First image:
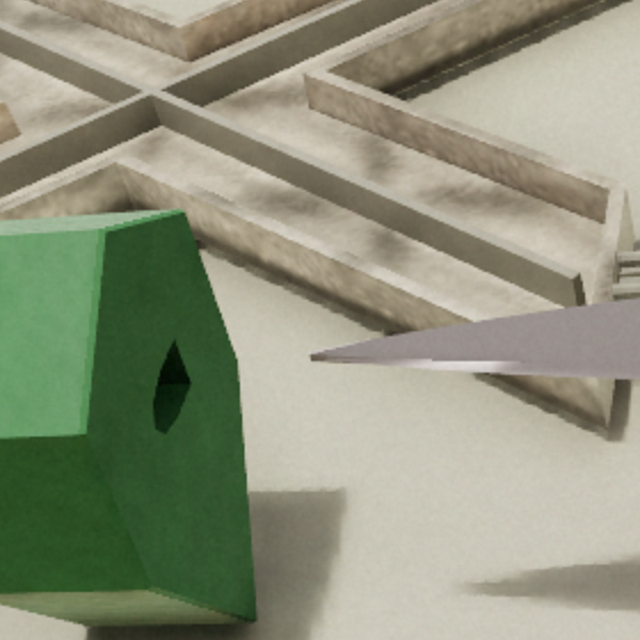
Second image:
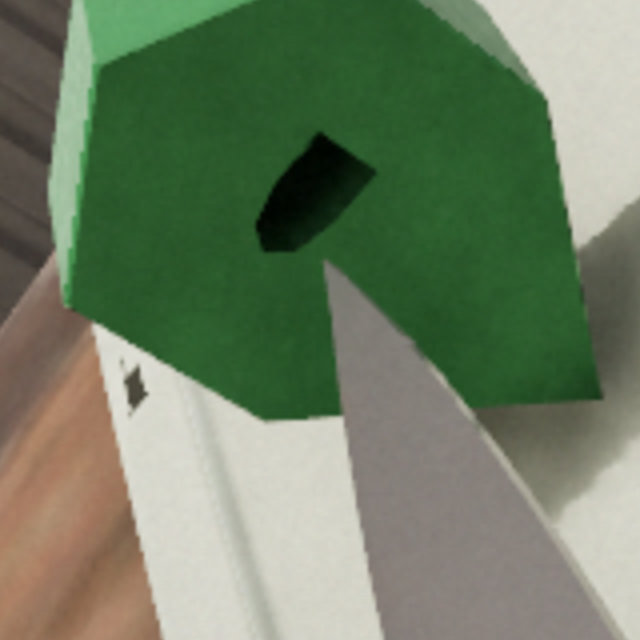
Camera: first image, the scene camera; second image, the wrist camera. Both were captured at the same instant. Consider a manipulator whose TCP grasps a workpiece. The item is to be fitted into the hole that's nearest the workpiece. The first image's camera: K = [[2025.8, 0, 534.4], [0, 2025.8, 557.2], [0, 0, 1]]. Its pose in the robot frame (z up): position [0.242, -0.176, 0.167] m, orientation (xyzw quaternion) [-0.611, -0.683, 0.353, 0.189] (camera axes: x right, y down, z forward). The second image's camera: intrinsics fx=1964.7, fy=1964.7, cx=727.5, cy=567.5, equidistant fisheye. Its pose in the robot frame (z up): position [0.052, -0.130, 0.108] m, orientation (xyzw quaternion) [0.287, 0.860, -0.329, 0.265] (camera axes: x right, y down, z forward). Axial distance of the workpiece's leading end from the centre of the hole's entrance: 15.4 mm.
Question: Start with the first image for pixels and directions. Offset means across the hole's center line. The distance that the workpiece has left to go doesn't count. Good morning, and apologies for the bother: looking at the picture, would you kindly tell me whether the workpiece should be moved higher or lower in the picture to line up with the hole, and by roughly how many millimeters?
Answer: Lower, by 3 mm
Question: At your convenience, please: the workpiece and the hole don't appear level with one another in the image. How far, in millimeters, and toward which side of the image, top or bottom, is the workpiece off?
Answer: Toward the top, 3 mm
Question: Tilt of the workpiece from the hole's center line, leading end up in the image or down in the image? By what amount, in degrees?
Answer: 0°
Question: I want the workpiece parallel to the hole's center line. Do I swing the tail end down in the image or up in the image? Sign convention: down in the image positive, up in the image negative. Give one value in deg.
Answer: 0
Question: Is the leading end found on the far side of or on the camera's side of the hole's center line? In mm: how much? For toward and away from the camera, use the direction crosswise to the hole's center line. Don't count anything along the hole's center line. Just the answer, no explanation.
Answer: 0 mm
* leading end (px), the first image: [310, 357]
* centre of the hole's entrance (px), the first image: [169, 394]
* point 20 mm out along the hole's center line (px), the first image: [357, 385]
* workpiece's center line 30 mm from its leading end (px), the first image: [606, 343]
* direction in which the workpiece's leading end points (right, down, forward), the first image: [-0.97, 0.02, 0.23]
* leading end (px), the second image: [329, 263]
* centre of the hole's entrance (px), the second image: [305, 202]
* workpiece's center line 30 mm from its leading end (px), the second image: [424, 508]
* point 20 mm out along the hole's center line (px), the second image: [354, 330]
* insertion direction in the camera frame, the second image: [-0.35, -0.59, 0.73]
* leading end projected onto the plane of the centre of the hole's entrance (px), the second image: [293, 169]
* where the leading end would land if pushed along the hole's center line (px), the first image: [165, 364]
